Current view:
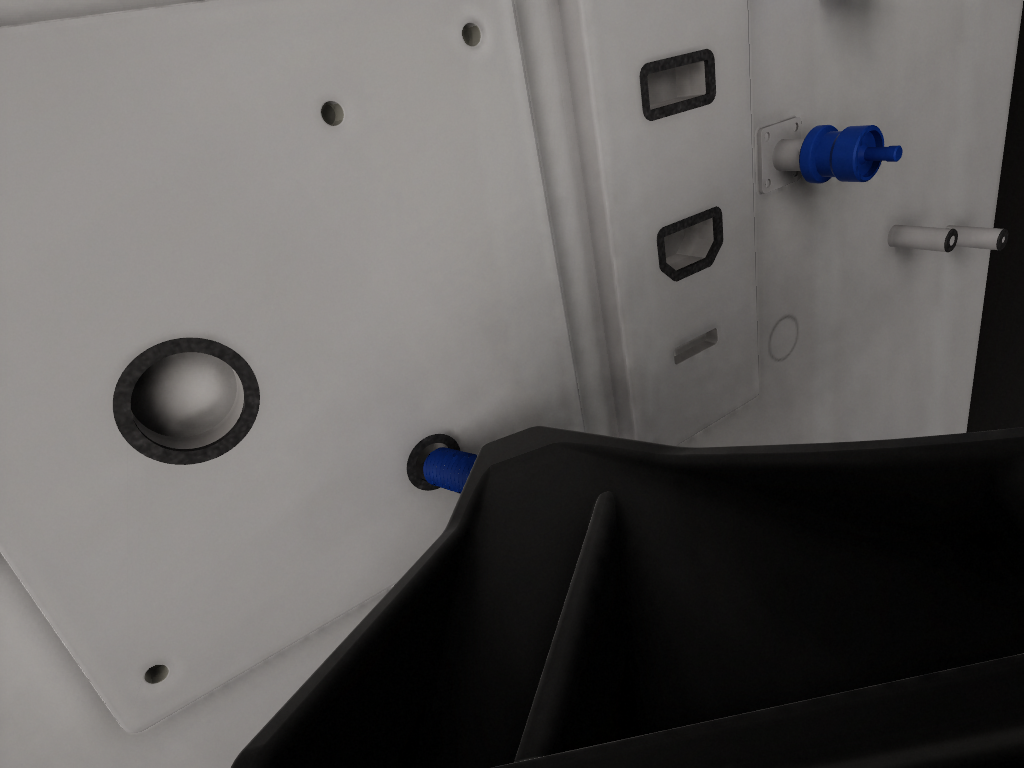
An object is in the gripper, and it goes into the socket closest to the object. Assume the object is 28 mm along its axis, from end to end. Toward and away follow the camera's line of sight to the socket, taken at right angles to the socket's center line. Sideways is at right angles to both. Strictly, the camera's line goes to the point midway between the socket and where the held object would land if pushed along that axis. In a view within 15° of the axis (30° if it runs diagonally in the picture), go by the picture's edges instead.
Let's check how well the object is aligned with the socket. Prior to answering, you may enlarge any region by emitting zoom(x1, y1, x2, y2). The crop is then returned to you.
zoom(390, 420, 490, 520)
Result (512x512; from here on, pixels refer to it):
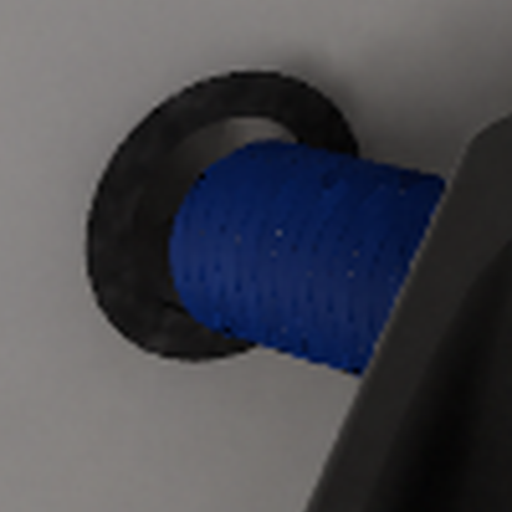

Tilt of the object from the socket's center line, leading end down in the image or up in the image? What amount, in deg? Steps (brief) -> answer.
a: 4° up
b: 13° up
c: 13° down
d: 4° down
Leading end at (254, 237)
10 mm back along its center line: (397, 276)
If it were straight, that would be at (374, 333)
The difference has a component of 59.5 px up in the image
At about 26.46 px/mm, that's 59.5 / 26.46 = 2.2 mm
Its back end leans asin(2.2 / 10) = 13° that way, so its leading end points down in the image
Answer: c
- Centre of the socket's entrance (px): (228, 217)
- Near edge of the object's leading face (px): (185, 184)
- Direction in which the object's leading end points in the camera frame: [-0.64, -0.05, 0.77]
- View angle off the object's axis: 35°
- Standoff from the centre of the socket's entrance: 2.4 mm
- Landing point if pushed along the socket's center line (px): (227, 215)
